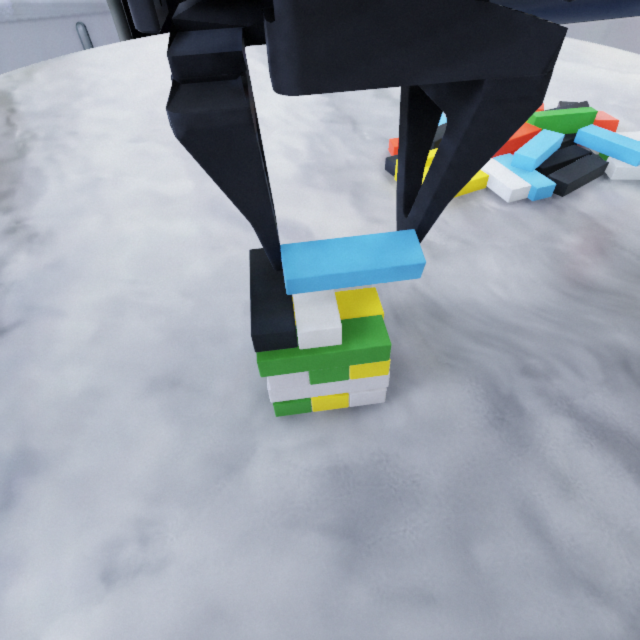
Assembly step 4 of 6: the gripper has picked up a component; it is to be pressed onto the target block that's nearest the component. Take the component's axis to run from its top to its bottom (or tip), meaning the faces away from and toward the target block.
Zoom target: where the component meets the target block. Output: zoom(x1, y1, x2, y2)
zoom(250, 180, 460, 390)
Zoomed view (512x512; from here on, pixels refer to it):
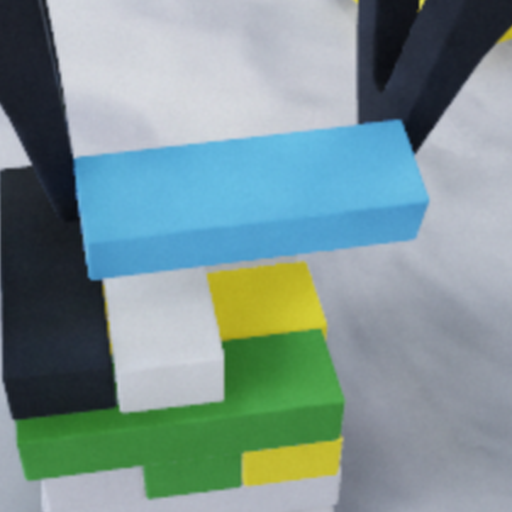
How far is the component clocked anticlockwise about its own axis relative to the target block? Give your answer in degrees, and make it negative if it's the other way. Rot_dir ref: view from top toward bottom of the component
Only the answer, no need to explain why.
1
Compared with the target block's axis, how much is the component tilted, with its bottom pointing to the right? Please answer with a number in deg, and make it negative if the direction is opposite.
-4
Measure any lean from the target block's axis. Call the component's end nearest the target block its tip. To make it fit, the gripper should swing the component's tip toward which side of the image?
Right
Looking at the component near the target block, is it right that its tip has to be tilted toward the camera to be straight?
Yes
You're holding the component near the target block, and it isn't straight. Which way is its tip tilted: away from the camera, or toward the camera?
away
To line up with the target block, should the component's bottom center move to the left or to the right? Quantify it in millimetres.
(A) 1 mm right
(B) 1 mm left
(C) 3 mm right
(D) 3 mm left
C
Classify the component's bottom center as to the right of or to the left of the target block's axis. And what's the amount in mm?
left, 3 mm
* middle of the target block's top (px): (260, 297)
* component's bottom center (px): (245, 219)
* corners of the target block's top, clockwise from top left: (194, 272), (306, 257), (330, 325), (211, 340)
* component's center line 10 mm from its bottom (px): (250, 178)
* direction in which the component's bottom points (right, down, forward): [-0.01, 0.50, 0.86]
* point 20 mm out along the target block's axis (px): (263, 205)
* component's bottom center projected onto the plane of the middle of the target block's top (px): (243, 299)
